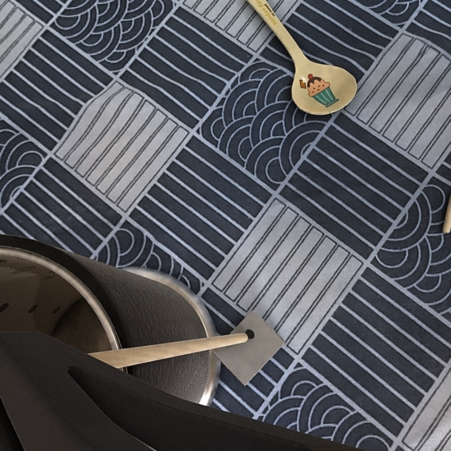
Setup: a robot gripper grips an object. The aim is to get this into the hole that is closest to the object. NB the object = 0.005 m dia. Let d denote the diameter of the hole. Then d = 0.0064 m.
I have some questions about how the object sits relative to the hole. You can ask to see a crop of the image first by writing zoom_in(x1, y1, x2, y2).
zoom_in(180, 290, 280, 390)
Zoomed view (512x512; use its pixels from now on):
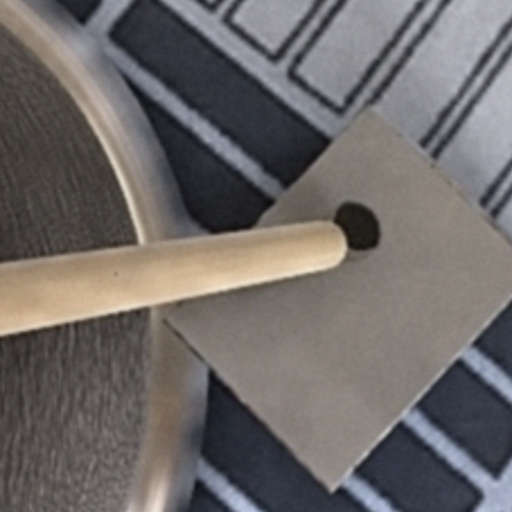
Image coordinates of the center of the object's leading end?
(325, 244)
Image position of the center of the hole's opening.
(350, 232)
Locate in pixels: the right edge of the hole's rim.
(380, 232)
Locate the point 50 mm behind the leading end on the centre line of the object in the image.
(176, 269)
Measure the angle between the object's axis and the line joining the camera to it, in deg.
15°
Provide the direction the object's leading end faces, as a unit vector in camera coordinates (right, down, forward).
[0.29, 0.19, 0.94]
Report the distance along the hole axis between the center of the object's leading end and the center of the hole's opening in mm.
Unclear when looking along the axis: roughly 0 to 17 mm. A look from the side would settle it.
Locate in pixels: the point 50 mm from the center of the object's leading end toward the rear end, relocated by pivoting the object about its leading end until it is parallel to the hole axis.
(293, 269)
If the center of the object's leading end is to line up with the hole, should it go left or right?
Right
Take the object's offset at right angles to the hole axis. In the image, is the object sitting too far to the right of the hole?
No
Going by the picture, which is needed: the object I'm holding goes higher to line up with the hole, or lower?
higher
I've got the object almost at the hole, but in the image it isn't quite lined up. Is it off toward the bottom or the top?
bottom
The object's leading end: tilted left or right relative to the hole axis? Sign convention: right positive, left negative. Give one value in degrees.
12
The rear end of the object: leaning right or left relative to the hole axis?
Left
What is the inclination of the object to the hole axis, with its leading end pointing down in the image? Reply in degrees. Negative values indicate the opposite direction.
0
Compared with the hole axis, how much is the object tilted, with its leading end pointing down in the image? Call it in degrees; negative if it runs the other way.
0
